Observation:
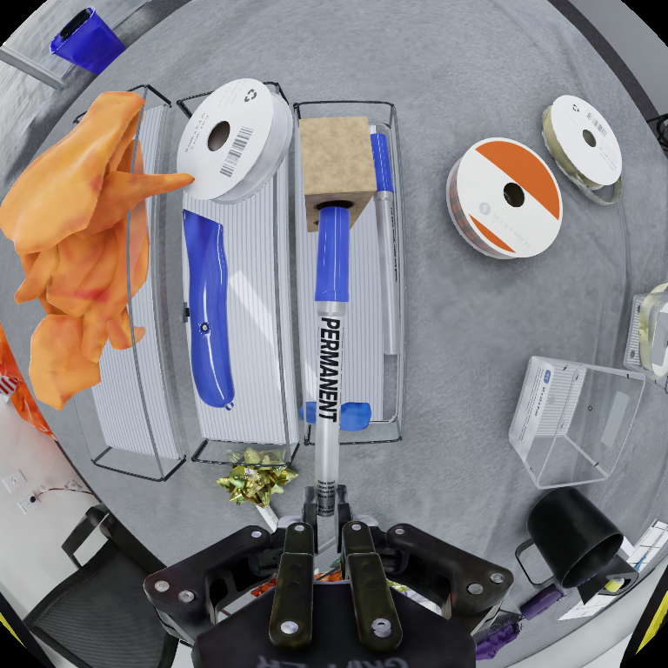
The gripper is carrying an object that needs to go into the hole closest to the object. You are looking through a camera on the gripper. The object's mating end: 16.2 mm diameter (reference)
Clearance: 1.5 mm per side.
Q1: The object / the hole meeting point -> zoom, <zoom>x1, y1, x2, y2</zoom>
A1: <zoom>250, 160, 430, 340</zoom>
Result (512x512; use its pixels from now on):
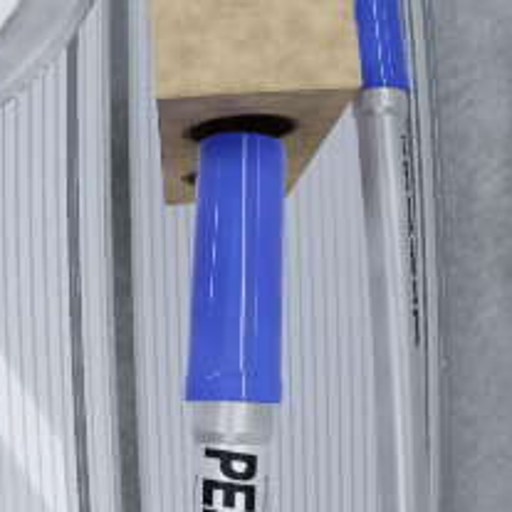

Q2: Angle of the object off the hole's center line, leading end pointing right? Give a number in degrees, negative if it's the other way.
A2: 7

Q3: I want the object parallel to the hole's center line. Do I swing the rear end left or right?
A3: Right

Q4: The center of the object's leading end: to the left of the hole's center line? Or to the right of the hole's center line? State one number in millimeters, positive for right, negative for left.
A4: -0.2

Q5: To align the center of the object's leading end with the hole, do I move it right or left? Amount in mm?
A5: 0.2 mm right

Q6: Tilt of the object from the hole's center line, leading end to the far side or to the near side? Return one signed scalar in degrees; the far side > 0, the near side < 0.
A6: 6

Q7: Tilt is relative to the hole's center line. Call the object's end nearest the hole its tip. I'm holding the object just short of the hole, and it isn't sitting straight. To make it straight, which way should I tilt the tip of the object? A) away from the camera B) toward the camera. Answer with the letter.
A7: B

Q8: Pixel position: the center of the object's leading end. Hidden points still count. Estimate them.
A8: x=241, y=145

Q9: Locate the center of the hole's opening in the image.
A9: x=241, y=130

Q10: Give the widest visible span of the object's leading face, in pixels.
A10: 87

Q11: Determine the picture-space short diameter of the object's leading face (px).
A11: 29

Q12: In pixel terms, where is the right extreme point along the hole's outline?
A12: x=294, y=126

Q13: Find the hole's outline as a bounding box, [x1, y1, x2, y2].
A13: [188, 115, 294, 143]

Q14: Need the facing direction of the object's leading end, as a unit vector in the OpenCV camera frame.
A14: [0.03, -1.00, -0.05]

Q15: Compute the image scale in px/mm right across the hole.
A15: 5.5

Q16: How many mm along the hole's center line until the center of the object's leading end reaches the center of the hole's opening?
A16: 3.0 mm

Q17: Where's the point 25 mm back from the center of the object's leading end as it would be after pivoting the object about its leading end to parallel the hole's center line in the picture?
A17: x=254, y=280
